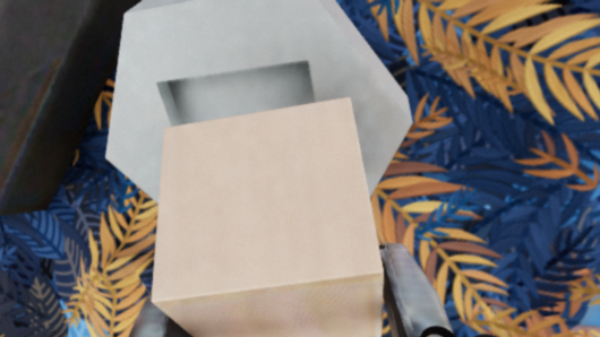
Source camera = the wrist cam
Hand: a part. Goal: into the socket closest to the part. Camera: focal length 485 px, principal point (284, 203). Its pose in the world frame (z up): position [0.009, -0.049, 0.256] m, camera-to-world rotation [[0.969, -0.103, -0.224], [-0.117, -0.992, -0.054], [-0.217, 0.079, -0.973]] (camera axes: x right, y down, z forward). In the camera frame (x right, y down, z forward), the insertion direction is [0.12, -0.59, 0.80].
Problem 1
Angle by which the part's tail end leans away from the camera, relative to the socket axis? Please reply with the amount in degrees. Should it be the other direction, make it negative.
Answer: 19
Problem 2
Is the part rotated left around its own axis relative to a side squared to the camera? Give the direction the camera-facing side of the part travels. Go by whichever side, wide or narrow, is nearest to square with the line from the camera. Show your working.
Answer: Across its leading end, its midline runs from (193, 178) to (354, 153)
Square to the camera, that would run from (190, 172) to (353, 160)
So it's rolled about 8° left
Answer: Yes
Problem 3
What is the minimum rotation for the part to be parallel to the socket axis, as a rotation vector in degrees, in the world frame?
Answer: [-24, -5, -3]
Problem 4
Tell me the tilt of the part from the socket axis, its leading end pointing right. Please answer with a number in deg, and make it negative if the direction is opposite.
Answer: -17
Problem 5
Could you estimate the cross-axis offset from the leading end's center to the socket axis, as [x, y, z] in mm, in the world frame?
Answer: [-14.8, -1.8, -1.1]
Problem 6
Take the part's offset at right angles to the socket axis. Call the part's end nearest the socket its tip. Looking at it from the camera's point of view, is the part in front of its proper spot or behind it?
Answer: front
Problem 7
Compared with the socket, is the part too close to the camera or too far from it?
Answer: Too close
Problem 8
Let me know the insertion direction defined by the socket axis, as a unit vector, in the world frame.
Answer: [0.00, 0.53, -0.85]
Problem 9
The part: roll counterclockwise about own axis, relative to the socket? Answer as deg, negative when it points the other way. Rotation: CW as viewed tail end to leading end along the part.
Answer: -2
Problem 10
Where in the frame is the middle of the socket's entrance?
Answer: (248, 142)
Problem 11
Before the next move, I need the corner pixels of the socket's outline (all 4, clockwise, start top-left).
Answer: (155, 82), (308, 59), (331, 196), (200, 207)
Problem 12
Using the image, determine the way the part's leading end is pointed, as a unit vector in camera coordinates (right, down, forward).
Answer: [-0.07, -0.85, 0.52]
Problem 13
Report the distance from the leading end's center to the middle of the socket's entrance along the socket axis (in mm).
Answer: 25.7 mm
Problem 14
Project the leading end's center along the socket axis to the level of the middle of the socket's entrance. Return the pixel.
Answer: (281, 133)
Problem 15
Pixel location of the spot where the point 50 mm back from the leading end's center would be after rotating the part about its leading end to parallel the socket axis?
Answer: (247, 260)
